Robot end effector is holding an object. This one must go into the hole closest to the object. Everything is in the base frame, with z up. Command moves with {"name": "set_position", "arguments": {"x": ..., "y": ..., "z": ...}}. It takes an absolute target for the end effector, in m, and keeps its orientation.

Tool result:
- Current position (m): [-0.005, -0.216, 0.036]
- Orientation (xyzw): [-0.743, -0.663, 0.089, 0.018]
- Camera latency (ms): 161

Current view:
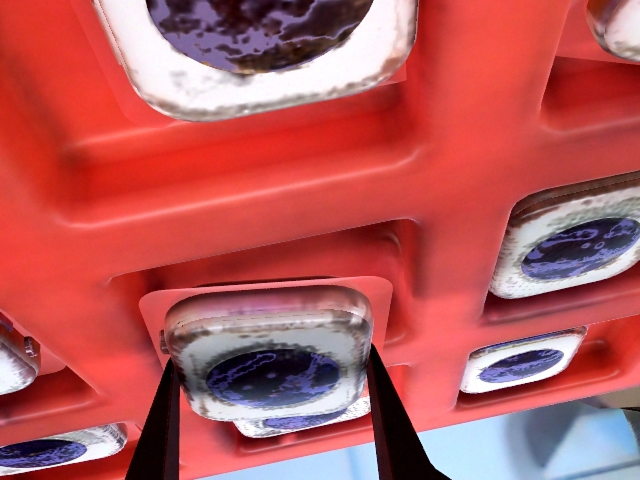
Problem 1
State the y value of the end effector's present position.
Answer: -0.216
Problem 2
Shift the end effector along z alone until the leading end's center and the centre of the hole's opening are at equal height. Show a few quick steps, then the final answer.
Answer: Now at [-0.005, -0.216, 0.036]
Move by [0.000, 0.000, -0.004]
x: -0.005 + 0.000 = -0.005
y: -0.216 + 0.000 = -0.216
z: 0.036 - 0.004 = 0.032
Answer: {"name": "set_position", "arguments": {"x": -0.005, "y": -0.216, "z": 0.032}}
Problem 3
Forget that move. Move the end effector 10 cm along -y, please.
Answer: {"name": "set_position", "arguments": {"x": -0.005, "y": -0.316, "z": 0.036}}
